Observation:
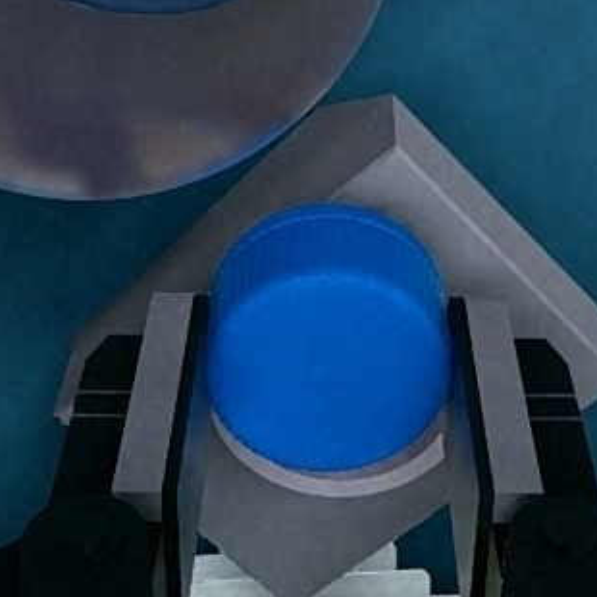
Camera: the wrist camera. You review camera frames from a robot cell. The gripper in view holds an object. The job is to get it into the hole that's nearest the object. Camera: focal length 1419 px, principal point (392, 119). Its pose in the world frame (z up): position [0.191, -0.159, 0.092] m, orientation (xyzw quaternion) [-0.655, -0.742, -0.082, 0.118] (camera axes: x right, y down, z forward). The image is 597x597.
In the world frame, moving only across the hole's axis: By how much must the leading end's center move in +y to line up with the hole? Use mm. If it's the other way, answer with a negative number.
5.6
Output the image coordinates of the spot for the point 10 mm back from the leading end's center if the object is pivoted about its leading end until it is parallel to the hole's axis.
(326, 348)
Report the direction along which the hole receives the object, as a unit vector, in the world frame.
[-0.49, 0.17, -0.86]
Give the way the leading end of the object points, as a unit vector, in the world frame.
[-0.48, 0.15, -0.86]
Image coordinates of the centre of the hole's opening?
(341, 390)
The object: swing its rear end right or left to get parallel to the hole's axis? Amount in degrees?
1.2° left
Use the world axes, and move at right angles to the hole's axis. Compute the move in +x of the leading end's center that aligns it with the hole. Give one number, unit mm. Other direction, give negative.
14.5
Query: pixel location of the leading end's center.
(327, 304)
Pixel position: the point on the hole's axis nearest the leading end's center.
(341, 408)
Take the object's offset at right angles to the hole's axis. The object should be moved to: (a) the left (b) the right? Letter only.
b
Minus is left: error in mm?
-2.1 mm
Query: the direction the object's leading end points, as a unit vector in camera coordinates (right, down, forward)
[-0.05, -0.43, 0.90]
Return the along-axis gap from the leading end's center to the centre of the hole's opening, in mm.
4.0
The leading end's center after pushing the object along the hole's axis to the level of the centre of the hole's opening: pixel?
(327, 288)
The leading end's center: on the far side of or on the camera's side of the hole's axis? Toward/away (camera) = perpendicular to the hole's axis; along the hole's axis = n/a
Camera's side
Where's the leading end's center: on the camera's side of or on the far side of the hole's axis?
Camera's side
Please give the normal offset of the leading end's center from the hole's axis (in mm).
17.1
